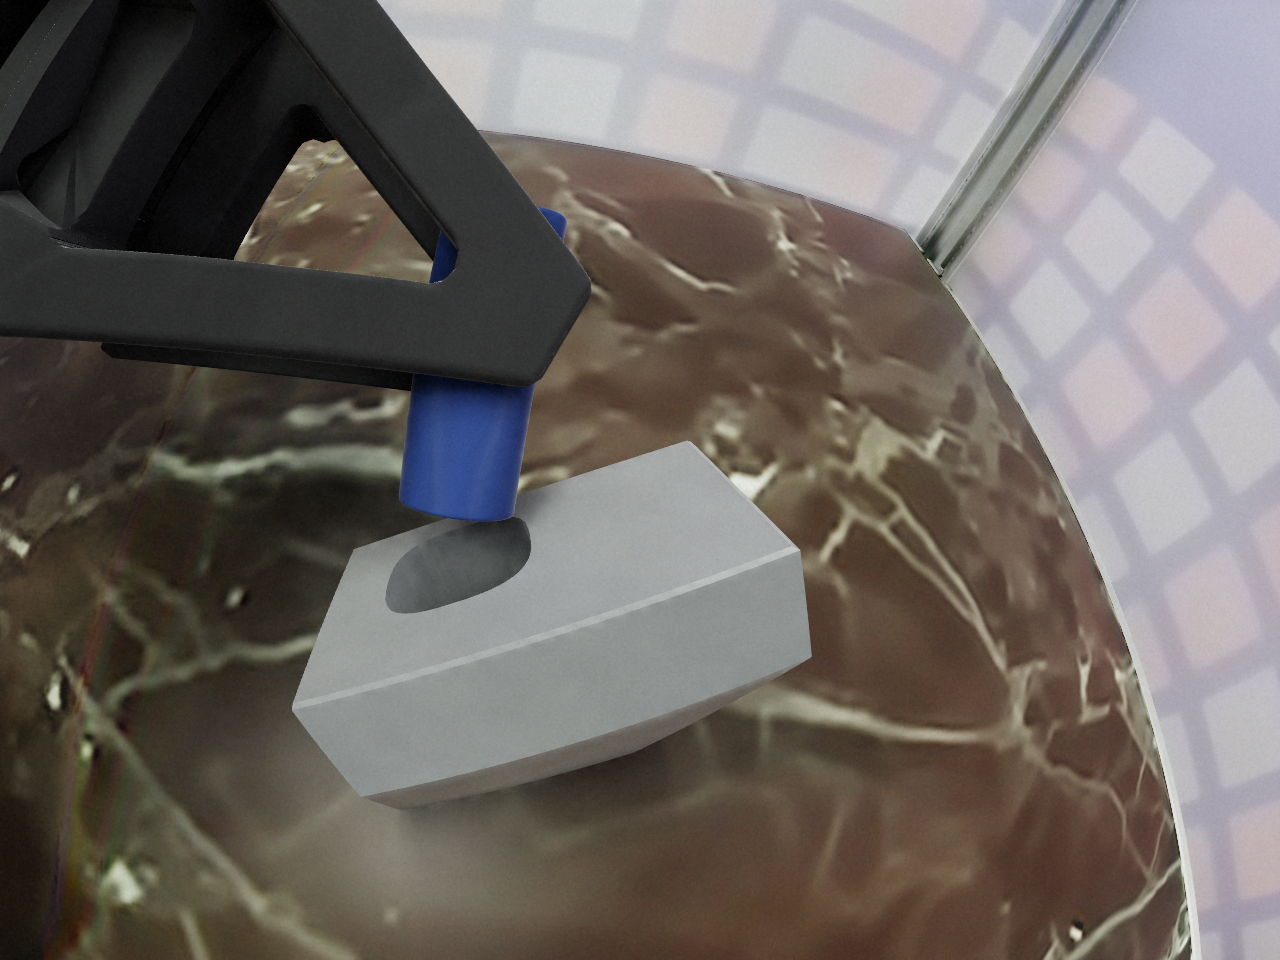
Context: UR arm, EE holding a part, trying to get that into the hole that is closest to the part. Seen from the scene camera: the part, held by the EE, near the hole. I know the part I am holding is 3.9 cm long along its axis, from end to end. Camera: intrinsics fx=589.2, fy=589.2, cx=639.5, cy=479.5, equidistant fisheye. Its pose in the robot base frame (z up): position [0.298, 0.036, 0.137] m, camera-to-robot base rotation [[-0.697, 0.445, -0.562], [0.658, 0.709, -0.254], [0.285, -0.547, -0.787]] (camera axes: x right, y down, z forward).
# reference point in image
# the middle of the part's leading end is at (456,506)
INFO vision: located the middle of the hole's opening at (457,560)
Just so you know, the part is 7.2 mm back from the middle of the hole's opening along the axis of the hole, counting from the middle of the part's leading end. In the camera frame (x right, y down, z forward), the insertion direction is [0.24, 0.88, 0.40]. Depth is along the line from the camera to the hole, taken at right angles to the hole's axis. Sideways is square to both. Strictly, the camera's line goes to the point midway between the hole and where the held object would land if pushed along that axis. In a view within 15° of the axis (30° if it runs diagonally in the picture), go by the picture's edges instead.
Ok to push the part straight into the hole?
Not yet. Swing the part's tail end 29.3° left and 5.8° toward the camera, pivoting on its leading end. Shift the part 3 mm left. Then slide it straight in.
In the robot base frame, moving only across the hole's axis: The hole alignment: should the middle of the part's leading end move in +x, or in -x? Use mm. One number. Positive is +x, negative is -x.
+3
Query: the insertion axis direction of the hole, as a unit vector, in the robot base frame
[0.00, 0.68, -0.73]
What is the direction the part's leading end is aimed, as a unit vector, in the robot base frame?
[0.49, 0.54, -0.68]
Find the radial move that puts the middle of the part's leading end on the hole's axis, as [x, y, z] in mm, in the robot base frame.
[2.9, -0.2, -0.2]
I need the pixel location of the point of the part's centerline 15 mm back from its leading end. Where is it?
(472,395)
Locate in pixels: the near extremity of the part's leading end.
(466,521)
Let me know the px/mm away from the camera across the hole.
3.1
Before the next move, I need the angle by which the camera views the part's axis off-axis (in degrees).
77.8°
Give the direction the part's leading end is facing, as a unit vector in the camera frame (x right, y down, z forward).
[-0.18, 0.98, 0.12]
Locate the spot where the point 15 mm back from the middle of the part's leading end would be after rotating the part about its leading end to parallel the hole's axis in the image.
(416,402)
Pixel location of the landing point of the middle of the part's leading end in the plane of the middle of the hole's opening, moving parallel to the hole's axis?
(474,551)
